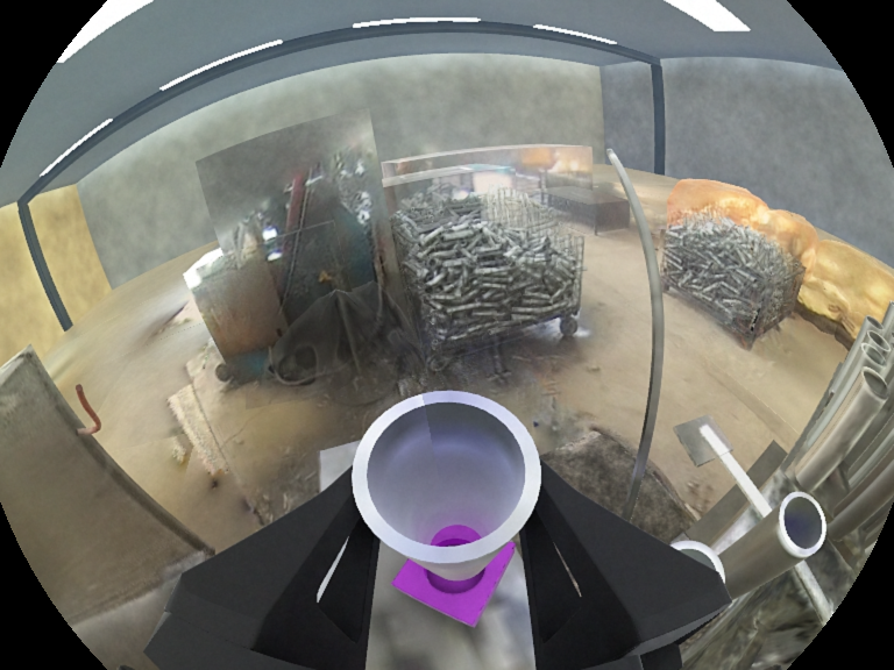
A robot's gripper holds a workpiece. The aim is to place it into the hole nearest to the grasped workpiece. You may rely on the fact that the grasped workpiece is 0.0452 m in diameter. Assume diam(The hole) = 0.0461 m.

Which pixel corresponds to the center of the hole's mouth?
[454, 565]

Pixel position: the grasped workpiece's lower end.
[457, 550]

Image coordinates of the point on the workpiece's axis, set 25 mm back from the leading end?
[456, 545]

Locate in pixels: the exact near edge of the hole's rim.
[464, 592]

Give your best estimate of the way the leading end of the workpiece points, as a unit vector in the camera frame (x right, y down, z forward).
[0.04, 0.70, 0.72]

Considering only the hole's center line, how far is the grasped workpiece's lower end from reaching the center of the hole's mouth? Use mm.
Can't tell exactly at this size: roughly 20 to 47 mm. A closer look would help.

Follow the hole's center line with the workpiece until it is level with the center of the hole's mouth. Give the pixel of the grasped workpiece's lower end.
[460, 559]

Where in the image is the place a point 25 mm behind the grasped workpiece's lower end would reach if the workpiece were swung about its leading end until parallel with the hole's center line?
[453, 538]

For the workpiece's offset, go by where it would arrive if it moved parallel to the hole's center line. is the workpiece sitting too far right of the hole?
yes

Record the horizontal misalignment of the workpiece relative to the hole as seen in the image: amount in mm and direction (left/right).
6 mm right

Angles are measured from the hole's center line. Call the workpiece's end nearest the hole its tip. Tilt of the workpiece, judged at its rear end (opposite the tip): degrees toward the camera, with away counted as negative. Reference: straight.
13°

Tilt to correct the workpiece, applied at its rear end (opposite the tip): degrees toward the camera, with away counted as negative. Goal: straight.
-13°

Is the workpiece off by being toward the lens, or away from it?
Away from the lens, 3 mm.

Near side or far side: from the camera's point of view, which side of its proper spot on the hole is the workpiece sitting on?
Far side
